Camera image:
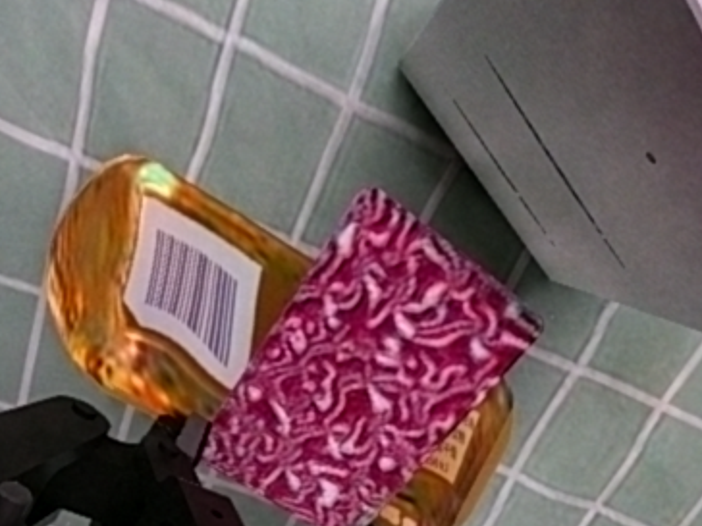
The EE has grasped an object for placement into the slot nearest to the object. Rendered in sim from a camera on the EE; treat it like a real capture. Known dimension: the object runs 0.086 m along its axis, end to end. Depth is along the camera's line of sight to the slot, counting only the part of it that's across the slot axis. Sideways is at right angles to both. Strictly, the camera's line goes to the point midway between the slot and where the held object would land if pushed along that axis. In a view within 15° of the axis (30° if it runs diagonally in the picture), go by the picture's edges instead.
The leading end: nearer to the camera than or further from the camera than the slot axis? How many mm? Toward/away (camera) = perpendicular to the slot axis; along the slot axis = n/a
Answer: 1.9 mm further
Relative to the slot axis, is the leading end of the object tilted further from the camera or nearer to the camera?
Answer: nearer
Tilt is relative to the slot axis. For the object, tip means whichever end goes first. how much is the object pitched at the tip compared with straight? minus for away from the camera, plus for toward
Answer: +10°
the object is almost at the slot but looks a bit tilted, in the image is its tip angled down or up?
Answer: its tip is angled up.
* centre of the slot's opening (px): (557, 167)
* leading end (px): (463, 254)
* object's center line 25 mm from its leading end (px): (397, 339)
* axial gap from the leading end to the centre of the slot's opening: 25.7 mm
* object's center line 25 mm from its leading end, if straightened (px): (382, 327)
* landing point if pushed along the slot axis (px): (556, 170)
